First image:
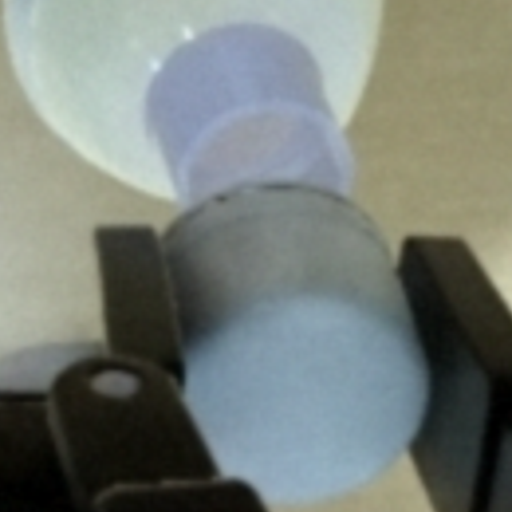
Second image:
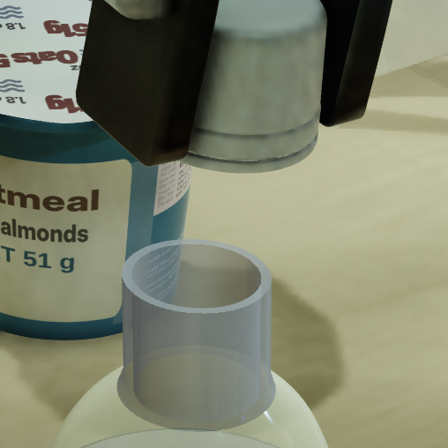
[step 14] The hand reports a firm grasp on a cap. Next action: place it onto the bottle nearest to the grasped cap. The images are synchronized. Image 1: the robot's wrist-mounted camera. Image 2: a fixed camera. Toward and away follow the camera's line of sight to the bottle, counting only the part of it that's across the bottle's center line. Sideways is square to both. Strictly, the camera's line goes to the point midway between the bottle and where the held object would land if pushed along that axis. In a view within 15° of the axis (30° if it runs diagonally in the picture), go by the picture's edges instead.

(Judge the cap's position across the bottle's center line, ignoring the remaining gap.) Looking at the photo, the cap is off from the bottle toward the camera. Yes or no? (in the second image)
No

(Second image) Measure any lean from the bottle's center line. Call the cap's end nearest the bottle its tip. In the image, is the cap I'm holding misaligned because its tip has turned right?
No

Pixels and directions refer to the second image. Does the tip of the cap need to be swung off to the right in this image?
Yes.

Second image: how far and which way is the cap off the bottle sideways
3.3 mm right

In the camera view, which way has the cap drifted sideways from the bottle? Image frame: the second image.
To the right
